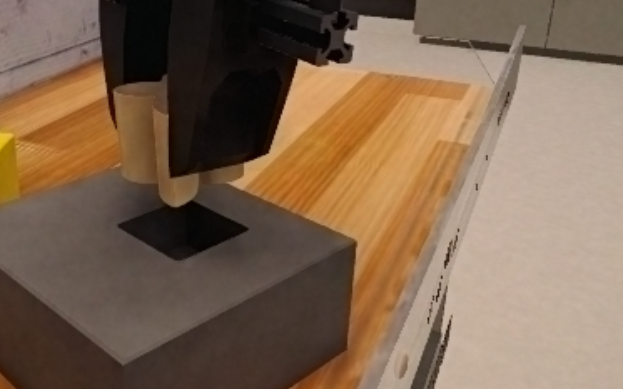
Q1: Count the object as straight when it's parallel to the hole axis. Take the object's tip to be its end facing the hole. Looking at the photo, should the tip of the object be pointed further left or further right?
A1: It should be pointed further left.
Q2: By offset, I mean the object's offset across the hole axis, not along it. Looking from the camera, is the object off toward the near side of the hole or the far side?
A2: Far side
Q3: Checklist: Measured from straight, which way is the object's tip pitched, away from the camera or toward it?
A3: The tip is pitched 5.0° away from the camera.
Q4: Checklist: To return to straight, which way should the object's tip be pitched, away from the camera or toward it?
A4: The tip should be pitched 5.0° toward the camera.
